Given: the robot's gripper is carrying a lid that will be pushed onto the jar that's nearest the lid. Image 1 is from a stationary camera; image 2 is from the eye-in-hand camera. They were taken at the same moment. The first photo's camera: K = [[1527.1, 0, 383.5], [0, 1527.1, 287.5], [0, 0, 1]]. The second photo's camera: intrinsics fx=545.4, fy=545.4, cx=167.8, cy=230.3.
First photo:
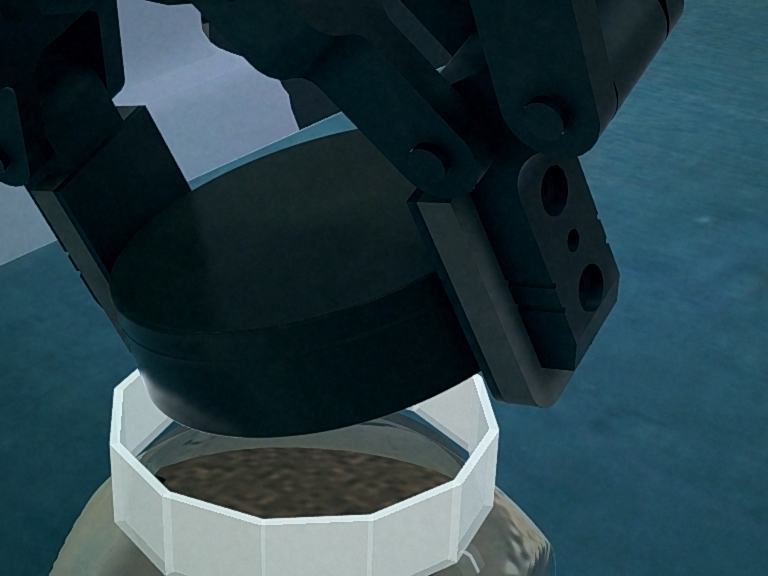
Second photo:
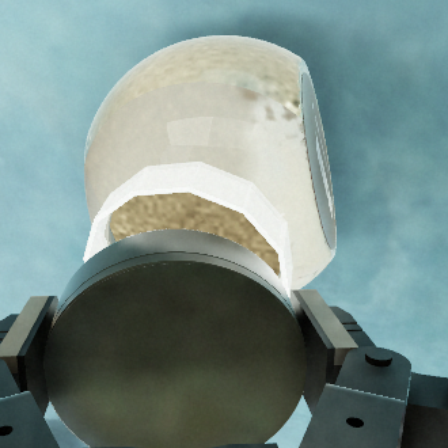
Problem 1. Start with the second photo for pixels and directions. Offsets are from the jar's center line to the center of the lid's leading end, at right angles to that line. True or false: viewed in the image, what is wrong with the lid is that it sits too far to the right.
True
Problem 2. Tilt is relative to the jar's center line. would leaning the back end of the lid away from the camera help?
yes
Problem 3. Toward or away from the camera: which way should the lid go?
Toward the camera
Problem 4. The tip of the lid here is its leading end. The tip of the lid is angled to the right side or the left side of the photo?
It is angled to the left side.
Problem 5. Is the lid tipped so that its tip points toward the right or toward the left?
Its tip points toward the left.
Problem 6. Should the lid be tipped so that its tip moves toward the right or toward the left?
Its tip should move toward the right.
